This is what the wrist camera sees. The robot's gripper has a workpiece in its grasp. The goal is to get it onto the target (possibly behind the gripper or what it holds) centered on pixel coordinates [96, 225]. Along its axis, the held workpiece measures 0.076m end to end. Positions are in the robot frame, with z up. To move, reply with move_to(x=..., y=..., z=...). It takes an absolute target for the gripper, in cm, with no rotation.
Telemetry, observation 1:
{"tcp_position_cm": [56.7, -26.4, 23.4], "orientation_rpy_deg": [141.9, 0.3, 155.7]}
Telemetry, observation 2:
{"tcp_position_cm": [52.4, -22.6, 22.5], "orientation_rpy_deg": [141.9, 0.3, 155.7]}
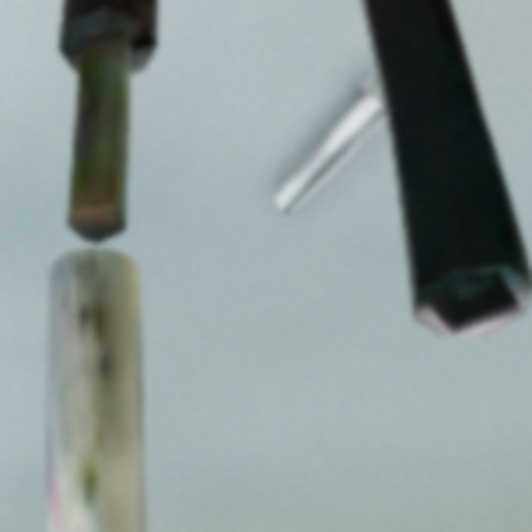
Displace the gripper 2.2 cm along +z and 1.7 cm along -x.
move_to(x=50.7, y=-22.6, z=24.7)

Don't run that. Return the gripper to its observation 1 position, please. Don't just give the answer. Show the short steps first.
Now at [52.4, -22.6, 22.5]
Move by [4.3, -3.8, 0.9]
x: 52.4 + 4.3 = 56.7
y: -22.6 - 3.8 = -26.4
z: 22.5 + 0.9 = 23.4
=> move_to(x=56.7, y=-26.4, z=23.4)
